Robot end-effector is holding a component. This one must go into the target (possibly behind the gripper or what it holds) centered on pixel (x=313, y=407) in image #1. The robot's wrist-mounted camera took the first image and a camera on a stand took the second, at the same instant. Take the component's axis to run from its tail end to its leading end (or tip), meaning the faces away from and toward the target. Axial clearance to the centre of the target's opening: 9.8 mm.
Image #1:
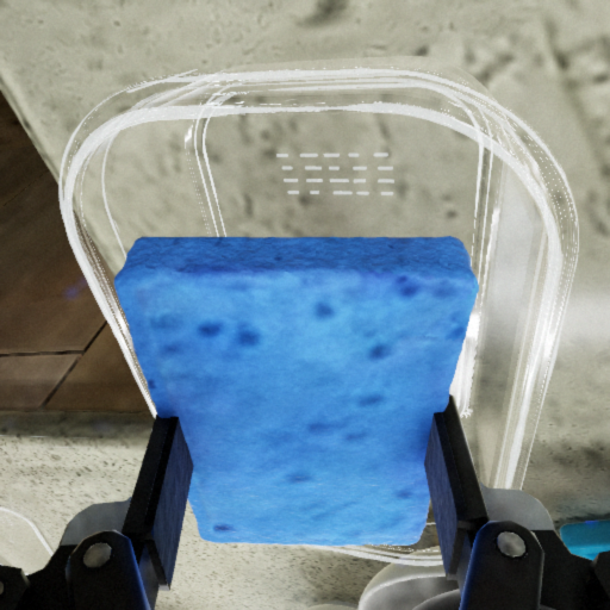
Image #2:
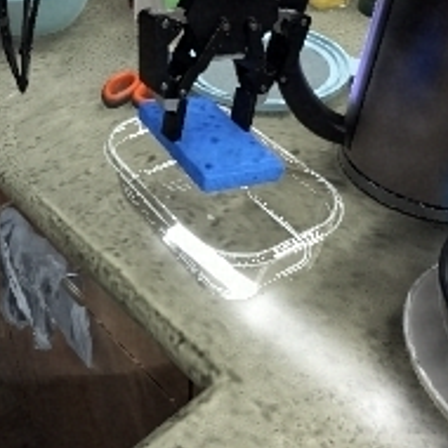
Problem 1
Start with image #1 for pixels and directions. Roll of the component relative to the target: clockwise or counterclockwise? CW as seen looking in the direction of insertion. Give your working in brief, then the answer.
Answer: Across its leading end, its midline runs from (178, 401) to (436, 402)
Matched to the target, that would run from (180, 408) to (437, 395)
So it's rolled about 5° clockwise
Answer: clockwise
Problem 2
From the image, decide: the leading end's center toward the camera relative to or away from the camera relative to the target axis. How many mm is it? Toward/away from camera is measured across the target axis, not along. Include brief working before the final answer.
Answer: Image #1: leading end at (305, 402), target at (313, 407)
Image #2: leading end at (203, 146), target at (212, 166)
Let g be the gap along the axis, d the offset away from image #1's camera, and s the offset to the right in image #1
s ≈ -2.5 mm
In image #1 it looks -0.8 mm out along the axis: 0.8 g + 0.59 d + 0.01 s = -0.8
In image #2 it looks 15.7 mm out along the axis: 0.78 g - 0.59 d + 0.23 s = 15.7
Solving: g = 9.8 mm, d = -14.6 mm
Answer: 14.6 mm toward
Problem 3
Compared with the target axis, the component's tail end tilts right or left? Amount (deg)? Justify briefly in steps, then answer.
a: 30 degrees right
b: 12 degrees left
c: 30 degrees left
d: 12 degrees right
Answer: Leading end at (305, 402)
10 mm back along its center line: (304, 432)
If it were straight, that would be at (296, 431)
The difference has a component of 7.7 px right
At about 3.8 px/mm, that's 7.7 / 3.8 = 2.0 mm
Its tail end leans asin(2.0 / 10) = 12° that way, so its leading end points left
Answer: d
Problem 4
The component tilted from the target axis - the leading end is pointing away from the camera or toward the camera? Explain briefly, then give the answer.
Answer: Leading end at (305, 402)
10 mm back along its center line: (304, 432)
If it were straight, that would be at (296, 431)
The difference has a component of 0.8 px toward the camera
At about 2.16 px/mm, that's 0.8 / 2.16 = 0.4 mm
Its tail end leans asin(0.4 / 10) = 2° that way, so its leading end points away from the camera
Answer: away
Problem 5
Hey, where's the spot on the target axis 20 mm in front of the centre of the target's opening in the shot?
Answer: (297, 463)
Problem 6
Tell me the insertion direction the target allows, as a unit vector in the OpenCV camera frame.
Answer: [0.24, -0.65, 0.72]
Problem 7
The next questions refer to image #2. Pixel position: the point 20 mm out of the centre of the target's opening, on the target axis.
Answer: (213, 146)
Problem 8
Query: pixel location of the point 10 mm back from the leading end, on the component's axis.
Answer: (206, 136)
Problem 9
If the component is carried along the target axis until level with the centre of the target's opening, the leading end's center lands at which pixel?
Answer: (203, 156)
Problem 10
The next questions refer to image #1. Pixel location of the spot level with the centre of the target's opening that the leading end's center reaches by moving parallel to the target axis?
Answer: (313, 375)
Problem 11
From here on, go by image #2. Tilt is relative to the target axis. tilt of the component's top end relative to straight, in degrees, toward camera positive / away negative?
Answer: -6°
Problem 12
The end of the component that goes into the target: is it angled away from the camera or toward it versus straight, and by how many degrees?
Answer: Toward the camera, 6°
